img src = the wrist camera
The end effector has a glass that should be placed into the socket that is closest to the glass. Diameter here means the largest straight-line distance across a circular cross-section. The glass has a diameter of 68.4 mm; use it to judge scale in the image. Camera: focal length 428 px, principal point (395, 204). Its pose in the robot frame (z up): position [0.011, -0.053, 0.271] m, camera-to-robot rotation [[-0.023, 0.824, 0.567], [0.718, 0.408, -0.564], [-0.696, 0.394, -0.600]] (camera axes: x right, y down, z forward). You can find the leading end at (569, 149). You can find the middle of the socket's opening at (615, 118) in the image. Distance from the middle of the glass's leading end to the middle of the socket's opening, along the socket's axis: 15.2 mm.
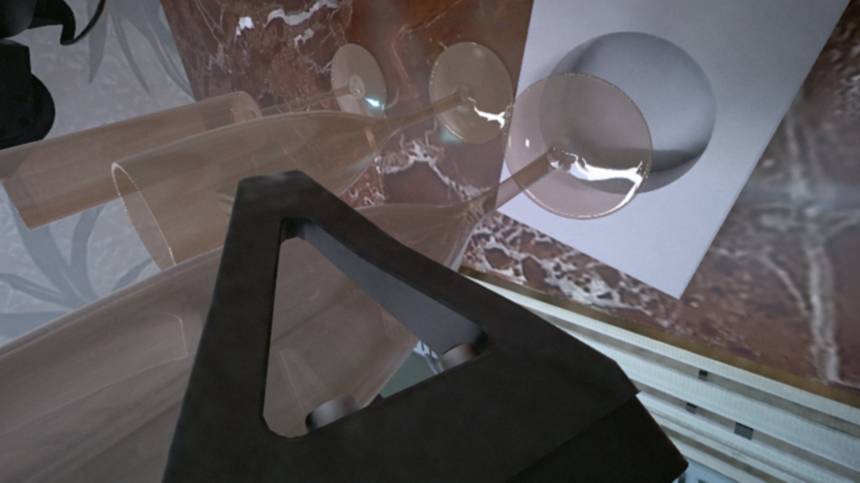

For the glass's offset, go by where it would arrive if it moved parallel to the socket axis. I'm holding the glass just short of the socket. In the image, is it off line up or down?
down
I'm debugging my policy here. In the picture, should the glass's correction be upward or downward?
Upward
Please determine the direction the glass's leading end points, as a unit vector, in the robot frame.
[0.01, 0.01, -1.00]
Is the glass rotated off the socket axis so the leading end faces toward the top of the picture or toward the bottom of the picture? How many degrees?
1° down
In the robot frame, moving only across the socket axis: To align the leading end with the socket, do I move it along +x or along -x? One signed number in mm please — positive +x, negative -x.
-13.8
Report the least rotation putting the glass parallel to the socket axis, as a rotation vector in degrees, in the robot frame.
[-1, 1, 0]
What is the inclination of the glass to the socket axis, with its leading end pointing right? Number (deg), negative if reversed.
1
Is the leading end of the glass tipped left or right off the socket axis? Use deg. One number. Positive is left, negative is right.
-1
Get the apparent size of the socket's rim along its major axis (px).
176
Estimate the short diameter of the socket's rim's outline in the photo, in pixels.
162
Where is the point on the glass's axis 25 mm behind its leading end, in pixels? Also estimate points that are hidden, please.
(542, 167)
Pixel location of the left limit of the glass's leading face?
(505, 128)
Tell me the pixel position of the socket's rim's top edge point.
(640, 32)
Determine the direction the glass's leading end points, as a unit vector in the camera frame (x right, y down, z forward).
[0.70, -0.38, 0.60]
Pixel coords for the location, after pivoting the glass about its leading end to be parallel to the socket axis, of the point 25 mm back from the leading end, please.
(542, 168)
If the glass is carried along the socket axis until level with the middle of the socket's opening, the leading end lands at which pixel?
(583, 139)
